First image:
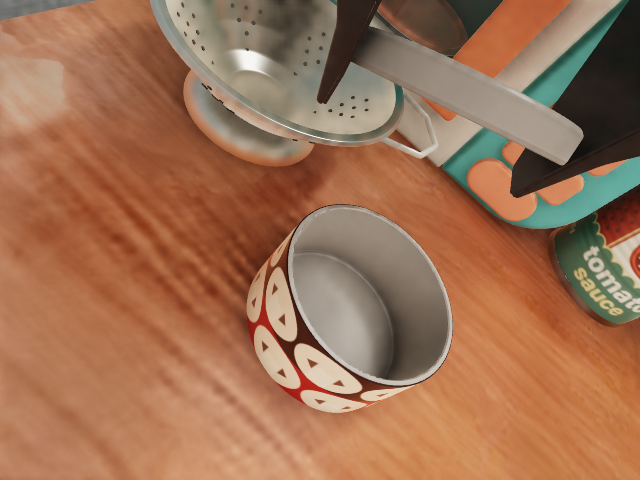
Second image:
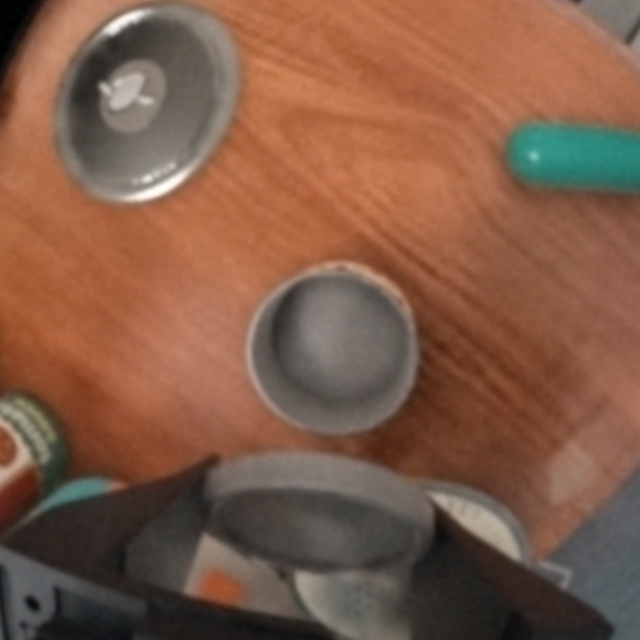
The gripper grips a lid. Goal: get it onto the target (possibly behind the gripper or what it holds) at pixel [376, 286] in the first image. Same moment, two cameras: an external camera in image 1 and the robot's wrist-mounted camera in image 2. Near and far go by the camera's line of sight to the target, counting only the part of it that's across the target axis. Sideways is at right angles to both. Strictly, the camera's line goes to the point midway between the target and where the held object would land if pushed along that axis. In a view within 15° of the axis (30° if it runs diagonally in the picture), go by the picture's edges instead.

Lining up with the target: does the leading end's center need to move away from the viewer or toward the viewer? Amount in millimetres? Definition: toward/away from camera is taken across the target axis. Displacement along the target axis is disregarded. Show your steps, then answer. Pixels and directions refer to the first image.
The first image: leading end at (451, 111), target at (376, 286)
The second image: leading end at (317, 511), target at (330, 357)
Let g be the gap along the axis, d the offset away from the first image's camera, and s the offset downward in the first image
s ≈ -24.2 mm
In the first image it looks 47.1 mm out along the axis: 0.72 g + 0.69 d + 0.08 s = 47.1
In the second image it looks 42.5 mm out along the axis: 0.31 g + 0.9 d - 0.3 s = 42.5
Solving: g = 45.7 mm, d = 23.4 mm
Answer: toward, 23.4 mm
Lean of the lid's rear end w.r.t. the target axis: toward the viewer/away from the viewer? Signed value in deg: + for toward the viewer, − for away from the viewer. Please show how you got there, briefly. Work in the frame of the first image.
If it were straight, the lid would be seen about 67° from end-on
It's seen about 90° from end-on
Its rear end leans 90 - 67 = 23° away from the viewer, so its leading end points toward the viewer
Answer: -23
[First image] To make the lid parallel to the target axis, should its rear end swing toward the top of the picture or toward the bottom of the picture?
down
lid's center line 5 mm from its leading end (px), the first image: (460, 94)
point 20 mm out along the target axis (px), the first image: (417, 255)
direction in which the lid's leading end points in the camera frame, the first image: [-0.41, 0.84, 0.35]
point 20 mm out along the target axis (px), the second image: (322, 375)
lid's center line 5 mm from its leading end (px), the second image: (315, 527)
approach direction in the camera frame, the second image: [0.13, -0.30, 0.94]
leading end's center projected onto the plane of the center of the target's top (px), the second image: (336, 442)
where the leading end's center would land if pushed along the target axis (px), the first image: (362, 201)
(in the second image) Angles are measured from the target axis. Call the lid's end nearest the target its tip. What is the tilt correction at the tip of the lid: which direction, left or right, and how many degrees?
Right, 8°
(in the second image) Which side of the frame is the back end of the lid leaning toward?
Right
